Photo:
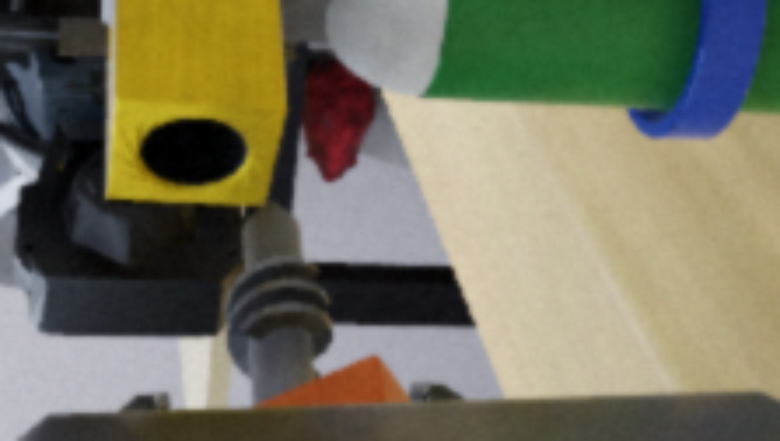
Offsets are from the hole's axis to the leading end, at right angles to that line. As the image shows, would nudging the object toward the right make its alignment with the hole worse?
Yes
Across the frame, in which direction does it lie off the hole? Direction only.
right
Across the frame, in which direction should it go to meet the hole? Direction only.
left
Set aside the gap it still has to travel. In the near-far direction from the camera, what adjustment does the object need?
Move it nearer the camera.
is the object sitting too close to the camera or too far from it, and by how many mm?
too far from the camera, 7.7 mm
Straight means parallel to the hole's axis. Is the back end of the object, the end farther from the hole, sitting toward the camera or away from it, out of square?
Toward the camera
